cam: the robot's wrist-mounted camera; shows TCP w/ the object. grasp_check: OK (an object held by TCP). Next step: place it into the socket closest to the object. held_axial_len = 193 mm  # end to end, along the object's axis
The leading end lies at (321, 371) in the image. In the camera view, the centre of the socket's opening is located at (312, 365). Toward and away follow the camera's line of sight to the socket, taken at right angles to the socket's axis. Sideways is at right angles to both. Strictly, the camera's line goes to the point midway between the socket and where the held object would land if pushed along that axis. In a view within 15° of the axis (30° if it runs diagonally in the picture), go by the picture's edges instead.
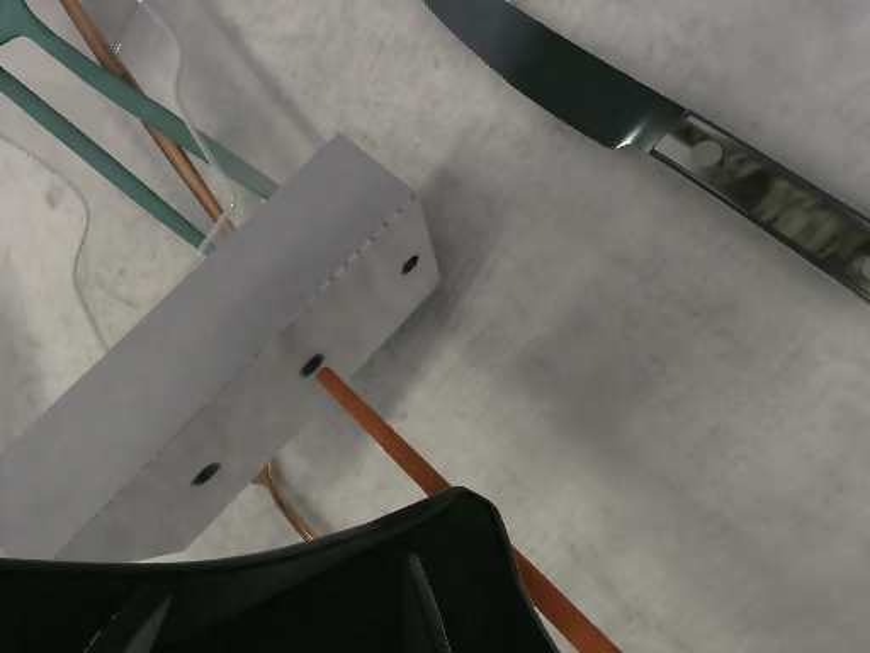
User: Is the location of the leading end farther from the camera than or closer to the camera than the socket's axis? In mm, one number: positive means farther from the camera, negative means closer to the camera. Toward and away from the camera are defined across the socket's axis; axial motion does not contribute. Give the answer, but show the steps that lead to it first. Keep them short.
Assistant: Leading end at (321, 371), socket at (312, 365)
Gap along the axis ≈ 4.4 mm
Pushed straight in, it lands at (311, 361)
Its miss has a component of 3.6 px closer to the camera
Scale that way ≈ 1.38 px/mm
Offset = 3.6 / 1.38 = 2.6 mm
So: -2.6
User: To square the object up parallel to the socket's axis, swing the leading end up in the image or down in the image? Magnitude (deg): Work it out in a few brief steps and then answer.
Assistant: Leading end at (321, 371)
50 mm back along its center line: (451, 502)
If it were straight, that would be at (452, 500)
The difference has a component of 1.8 px down in the image
At about 4.05 px/mm, that's 1.8 / 4.05 = 0.4 mm
Its tail end leans asin(0.4 / 50) = 0° that way
So: 0°
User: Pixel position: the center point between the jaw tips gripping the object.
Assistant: (426, 500)
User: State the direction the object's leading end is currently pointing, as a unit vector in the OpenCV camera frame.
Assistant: [-0.72, -0.63, 0.29]
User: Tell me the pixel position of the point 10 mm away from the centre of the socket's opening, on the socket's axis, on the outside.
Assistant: (335, 388)
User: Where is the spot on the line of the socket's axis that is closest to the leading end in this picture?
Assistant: (322, 375)
